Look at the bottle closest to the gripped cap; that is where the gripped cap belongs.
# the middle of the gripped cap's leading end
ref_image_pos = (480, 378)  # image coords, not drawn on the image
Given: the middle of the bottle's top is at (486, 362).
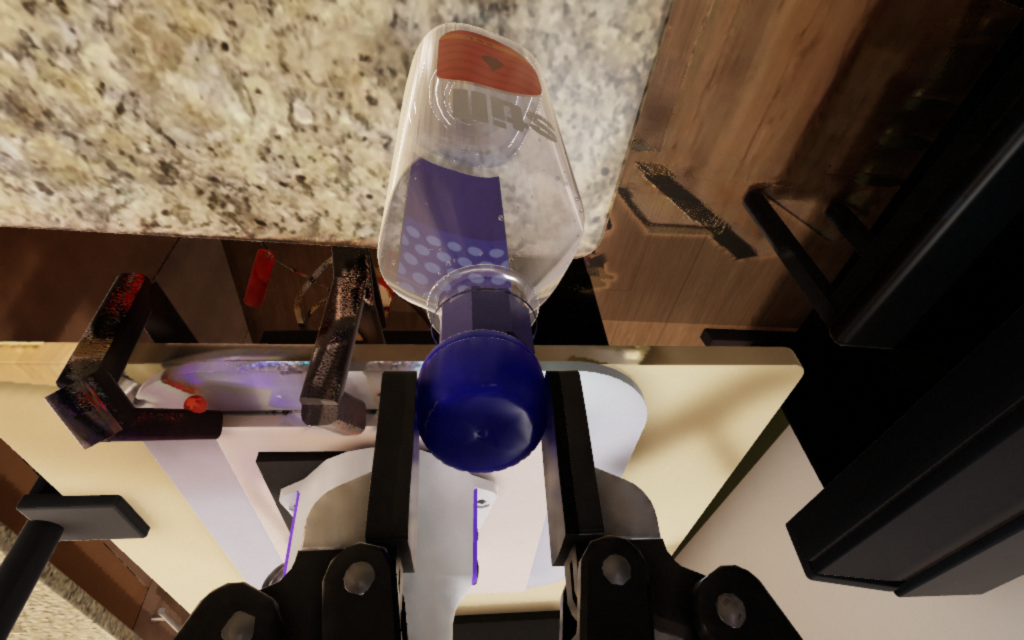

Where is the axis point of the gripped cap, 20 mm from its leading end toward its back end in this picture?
(483, 432)
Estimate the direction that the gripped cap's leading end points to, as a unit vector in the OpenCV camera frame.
[-0.09, -0.51, 0.86]
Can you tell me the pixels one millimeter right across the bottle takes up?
3.7
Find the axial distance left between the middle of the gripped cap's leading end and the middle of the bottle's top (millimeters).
7.0 mm
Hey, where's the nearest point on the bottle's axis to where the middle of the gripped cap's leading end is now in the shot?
(487, 383)
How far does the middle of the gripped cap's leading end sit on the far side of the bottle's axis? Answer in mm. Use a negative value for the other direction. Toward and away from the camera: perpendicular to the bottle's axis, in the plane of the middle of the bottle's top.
-2.0
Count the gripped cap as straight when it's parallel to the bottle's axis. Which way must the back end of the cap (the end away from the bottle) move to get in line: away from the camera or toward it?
Away from the camera
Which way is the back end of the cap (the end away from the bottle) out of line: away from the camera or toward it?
Toward it
